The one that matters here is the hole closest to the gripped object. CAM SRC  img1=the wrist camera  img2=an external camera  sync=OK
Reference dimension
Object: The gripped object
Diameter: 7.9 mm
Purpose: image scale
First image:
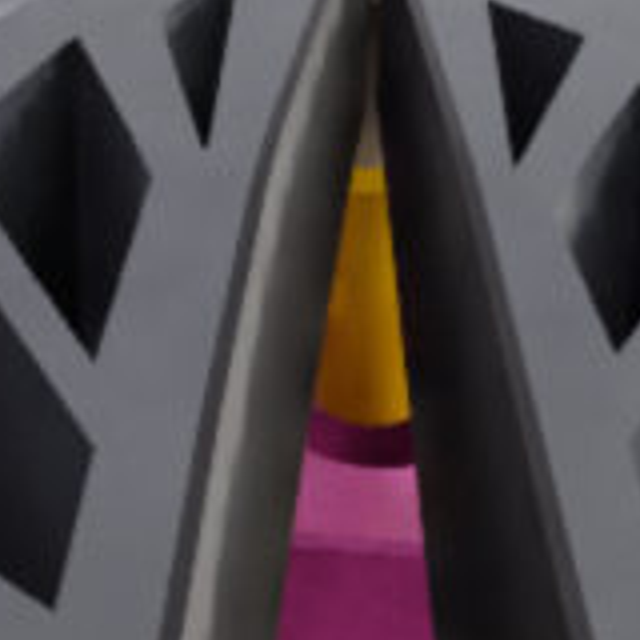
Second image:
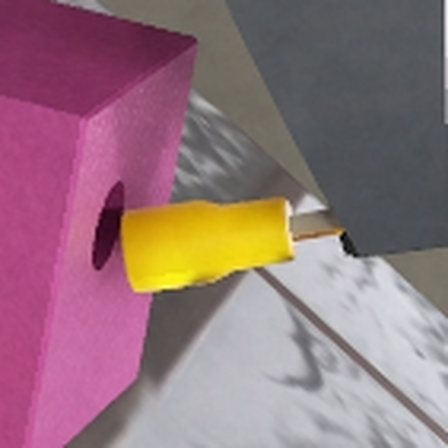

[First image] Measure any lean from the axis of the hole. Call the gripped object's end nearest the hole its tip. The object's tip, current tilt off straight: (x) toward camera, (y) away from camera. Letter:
y
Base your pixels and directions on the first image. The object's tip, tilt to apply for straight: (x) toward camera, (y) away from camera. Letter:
x
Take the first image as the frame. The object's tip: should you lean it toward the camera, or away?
toward
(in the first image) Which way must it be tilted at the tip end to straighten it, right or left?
left
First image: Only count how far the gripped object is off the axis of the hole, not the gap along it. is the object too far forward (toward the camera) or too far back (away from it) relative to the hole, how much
too far back, 1.9 mm
